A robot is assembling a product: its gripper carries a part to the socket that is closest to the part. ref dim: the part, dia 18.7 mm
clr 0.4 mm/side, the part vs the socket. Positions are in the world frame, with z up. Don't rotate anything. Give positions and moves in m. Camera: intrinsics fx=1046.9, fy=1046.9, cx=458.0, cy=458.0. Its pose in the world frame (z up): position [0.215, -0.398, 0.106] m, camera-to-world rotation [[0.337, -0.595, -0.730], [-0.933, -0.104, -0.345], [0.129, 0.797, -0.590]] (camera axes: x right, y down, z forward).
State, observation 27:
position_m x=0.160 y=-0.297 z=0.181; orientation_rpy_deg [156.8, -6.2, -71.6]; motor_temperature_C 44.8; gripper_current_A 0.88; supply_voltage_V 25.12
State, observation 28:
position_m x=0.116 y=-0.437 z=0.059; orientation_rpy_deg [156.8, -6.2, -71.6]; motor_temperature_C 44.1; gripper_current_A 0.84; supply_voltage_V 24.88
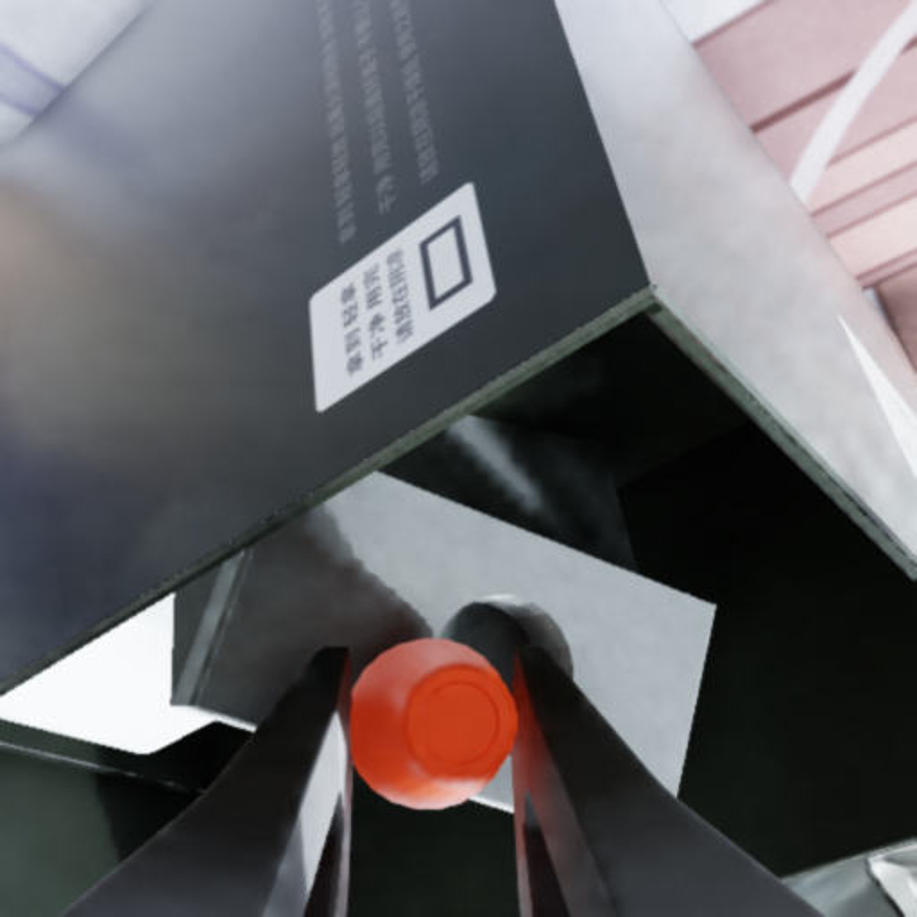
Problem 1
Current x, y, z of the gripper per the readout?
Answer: x=0.116 y=-0.437 z=0.059
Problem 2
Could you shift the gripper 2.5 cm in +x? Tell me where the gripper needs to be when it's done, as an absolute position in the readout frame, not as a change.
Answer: x=0.141 y=-0.437 z=0.059
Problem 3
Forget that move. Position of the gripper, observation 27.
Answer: x=0.160 y=-0.297 z=0.181
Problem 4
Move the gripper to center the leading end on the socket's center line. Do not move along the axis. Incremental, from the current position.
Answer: x=0.002 y=-0.011 z=-0.005
